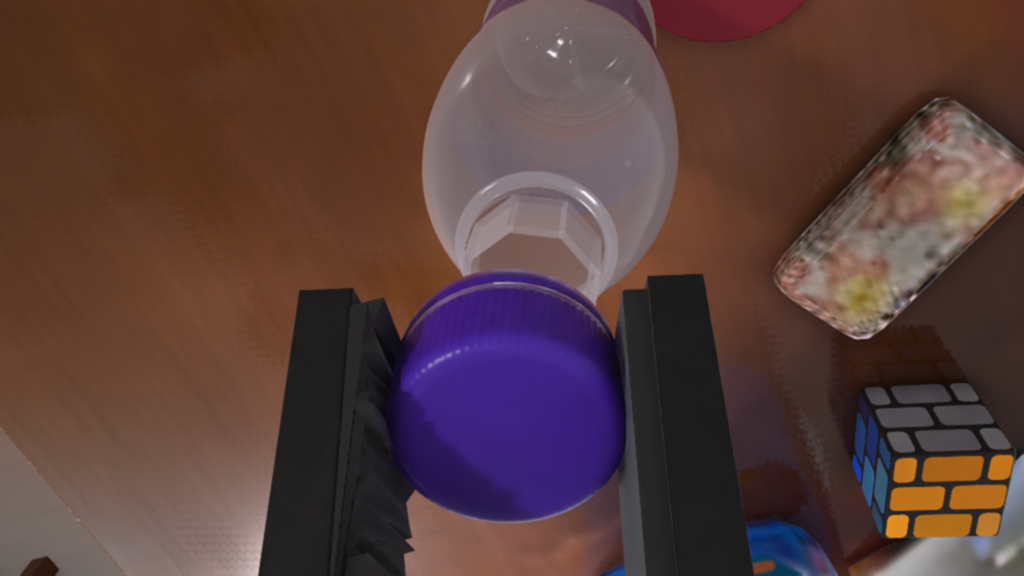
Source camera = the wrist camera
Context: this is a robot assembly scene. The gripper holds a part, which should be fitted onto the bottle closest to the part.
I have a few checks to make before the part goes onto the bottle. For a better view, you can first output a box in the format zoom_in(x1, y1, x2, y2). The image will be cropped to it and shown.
zoom_in(270, 140, 670, 540)
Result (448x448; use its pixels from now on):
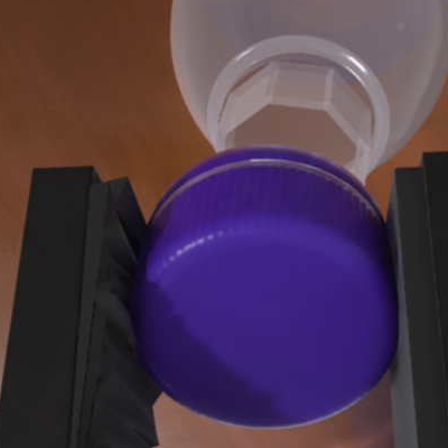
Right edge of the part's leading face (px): (385, 262)

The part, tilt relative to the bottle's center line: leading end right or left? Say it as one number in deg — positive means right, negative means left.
-5

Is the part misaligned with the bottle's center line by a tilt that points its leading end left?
Yes
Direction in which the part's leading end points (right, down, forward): [0.00, -0.50, 0.87]

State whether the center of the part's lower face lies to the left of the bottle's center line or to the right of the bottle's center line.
Left

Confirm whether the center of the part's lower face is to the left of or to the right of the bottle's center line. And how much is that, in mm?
1.4 mm left
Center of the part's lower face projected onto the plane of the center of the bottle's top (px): (285, 144)

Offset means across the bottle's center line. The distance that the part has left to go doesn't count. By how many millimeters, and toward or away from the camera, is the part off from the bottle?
3.7 mm toward the camera.

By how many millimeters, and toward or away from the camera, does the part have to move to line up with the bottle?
3.7 mm away from the camera.
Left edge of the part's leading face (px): (146, 235)
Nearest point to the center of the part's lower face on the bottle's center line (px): (274, 274)
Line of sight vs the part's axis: 35°
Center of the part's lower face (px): (267, 248)
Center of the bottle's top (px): (290, 166)
